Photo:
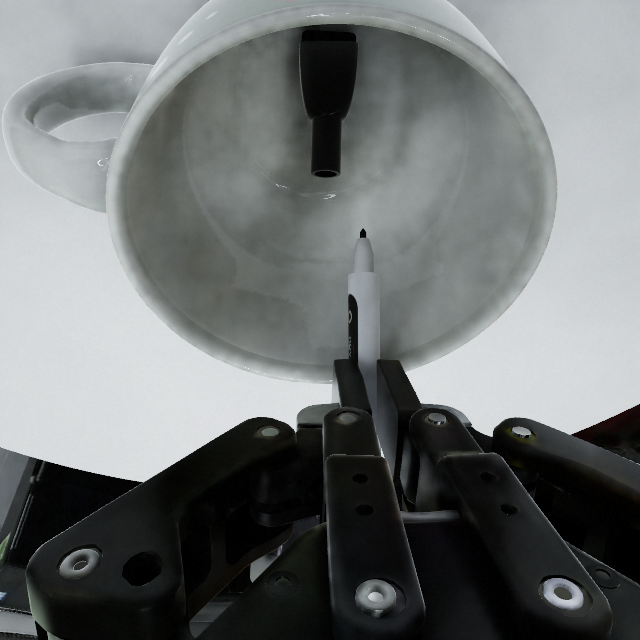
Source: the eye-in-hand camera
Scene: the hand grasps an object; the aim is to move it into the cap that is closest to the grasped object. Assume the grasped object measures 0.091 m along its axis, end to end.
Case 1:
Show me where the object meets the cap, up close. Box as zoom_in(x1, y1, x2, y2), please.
zoom_in(280, 130, 500, 350)
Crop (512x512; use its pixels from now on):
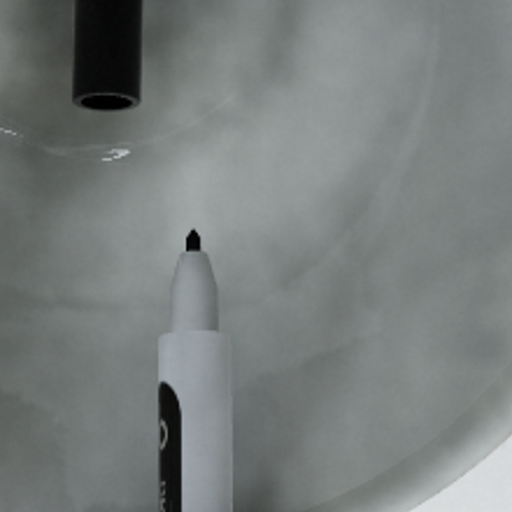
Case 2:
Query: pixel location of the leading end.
(193, 227)
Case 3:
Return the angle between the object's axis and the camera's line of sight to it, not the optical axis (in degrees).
72.6°
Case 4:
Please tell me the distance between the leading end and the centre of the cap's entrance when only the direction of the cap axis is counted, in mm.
18.6 mm
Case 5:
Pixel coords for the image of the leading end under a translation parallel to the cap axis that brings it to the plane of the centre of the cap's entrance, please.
(196, 96)
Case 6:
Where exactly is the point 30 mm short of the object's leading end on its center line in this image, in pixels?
(195, 437)
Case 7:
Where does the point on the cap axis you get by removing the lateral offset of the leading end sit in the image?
(103, 230)
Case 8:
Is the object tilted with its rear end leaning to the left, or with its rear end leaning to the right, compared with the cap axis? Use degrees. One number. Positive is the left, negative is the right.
-1.3
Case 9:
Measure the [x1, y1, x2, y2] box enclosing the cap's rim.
[80, 95, 131, 109]
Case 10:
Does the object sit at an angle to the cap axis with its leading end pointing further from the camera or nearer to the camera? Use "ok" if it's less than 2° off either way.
Further
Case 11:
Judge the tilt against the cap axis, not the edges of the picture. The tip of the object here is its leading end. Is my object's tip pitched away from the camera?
Yes.
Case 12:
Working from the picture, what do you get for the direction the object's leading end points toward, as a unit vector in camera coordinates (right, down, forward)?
[0.00, -0.99, 0.14]
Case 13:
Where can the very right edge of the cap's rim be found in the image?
(132, 102)
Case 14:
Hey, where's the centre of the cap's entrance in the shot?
(106, 102)
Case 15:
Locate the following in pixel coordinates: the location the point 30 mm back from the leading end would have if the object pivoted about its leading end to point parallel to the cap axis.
(188, 439)
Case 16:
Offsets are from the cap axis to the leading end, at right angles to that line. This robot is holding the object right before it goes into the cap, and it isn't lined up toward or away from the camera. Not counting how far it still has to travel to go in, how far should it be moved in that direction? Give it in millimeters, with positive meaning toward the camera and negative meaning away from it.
-3.6 mm
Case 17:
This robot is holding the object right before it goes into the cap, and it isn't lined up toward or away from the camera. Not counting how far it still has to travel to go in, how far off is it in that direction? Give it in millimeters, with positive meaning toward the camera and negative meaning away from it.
+3.6 mm
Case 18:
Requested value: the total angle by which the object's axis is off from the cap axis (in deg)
6.8°
